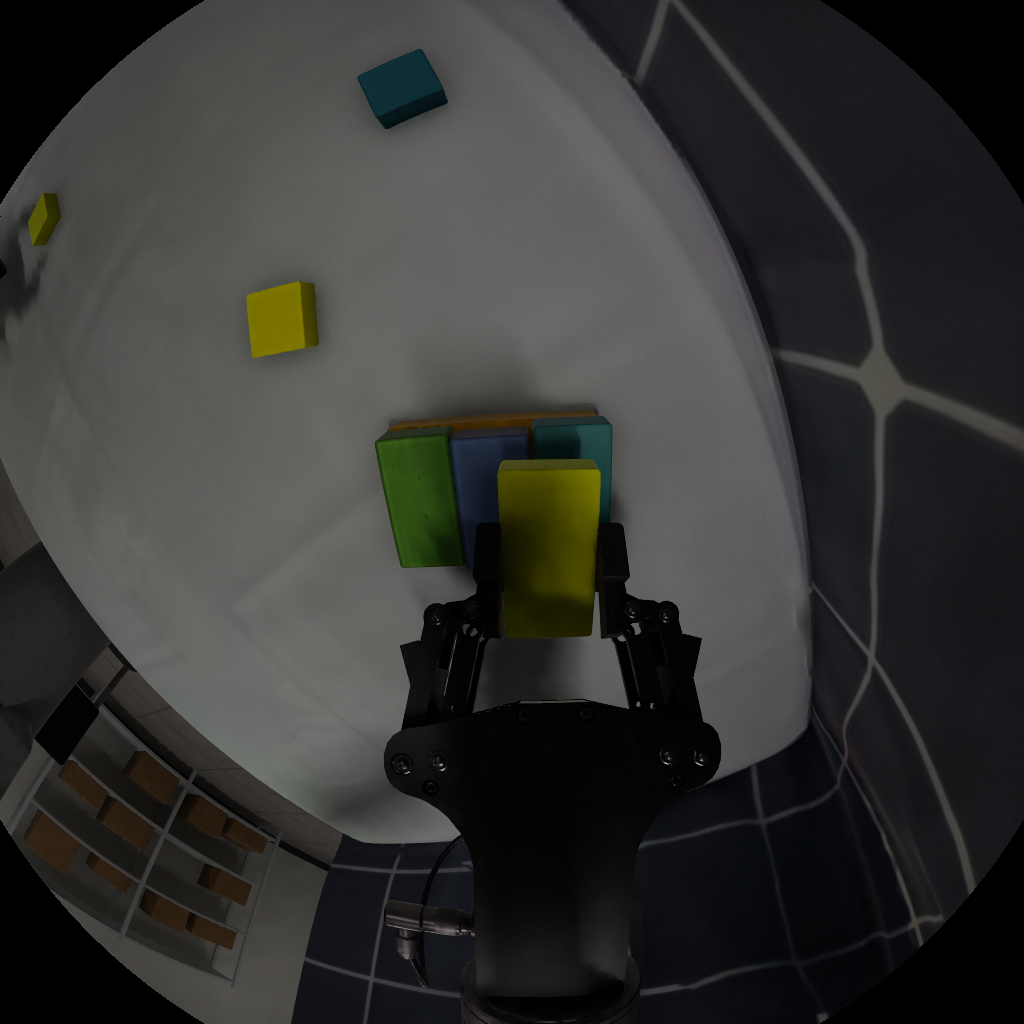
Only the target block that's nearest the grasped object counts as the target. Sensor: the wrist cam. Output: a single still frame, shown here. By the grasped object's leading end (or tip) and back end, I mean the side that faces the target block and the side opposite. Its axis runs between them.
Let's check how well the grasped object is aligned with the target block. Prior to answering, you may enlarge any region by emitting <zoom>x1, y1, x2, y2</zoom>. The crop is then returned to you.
<zoom>420, 370, 680, 630</zoom>
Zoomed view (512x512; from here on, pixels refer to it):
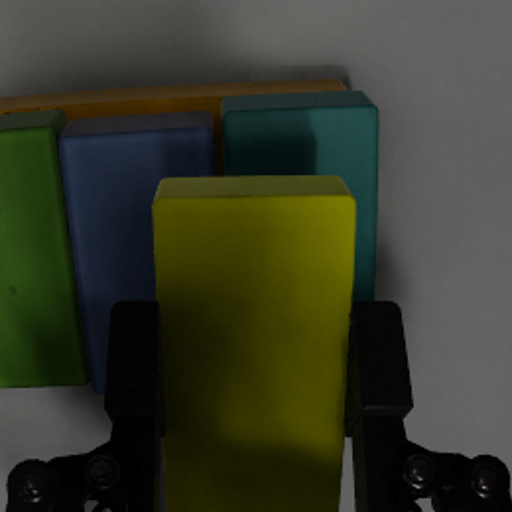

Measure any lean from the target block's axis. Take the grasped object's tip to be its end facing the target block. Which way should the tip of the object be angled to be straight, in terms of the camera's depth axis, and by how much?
Toward the camera, 6°

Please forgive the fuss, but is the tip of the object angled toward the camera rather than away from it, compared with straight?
No

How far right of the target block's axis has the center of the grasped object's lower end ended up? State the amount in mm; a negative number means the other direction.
19.9

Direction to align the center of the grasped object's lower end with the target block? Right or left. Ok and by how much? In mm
left, 19.9 mm

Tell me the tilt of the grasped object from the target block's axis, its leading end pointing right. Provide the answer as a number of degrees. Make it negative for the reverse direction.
1

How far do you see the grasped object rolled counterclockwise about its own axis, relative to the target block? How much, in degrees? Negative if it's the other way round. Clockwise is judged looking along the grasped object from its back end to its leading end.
-2

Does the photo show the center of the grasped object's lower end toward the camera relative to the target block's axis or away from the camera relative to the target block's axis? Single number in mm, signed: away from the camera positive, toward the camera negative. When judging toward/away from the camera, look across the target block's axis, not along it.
0.5

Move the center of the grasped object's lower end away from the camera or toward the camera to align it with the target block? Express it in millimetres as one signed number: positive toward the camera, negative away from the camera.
0.5
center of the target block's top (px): [147, 271]
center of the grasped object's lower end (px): [251, 342]
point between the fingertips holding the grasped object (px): [255, 340]
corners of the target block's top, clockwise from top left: [55, 136], [214, 125], [228, 390], [91, 396]
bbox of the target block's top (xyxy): [55, 125, 228, 396]
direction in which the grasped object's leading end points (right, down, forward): [0.04, -0.34, 0.94]
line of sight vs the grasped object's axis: 24°
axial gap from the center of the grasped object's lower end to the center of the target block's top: 28.0 mm
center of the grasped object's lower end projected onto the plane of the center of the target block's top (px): [243, 274]
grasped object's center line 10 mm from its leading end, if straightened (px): [255, 372]
